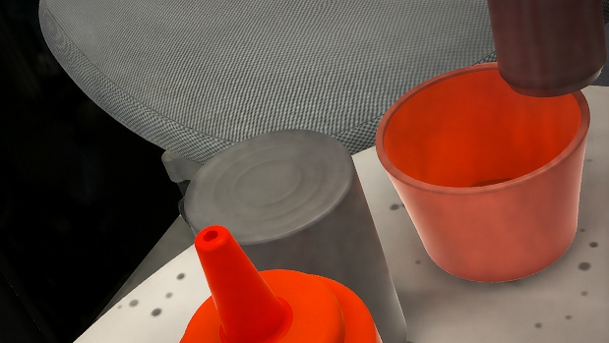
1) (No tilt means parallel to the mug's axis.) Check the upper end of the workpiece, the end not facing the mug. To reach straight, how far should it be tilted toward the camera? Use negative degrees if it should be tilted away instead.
5°
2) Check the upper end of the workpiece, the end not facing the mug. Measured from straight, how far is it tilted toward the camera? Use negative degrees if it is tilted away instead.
-5°
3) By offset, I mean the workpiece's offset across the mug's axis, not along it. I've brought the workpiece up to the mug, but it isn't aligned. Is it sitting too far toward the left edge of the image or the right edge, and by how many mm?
The right edge, 21.1 mm
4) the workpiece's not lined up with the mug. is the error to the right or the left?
to the right
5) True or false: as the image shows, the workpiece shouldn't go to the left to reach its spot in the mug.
False
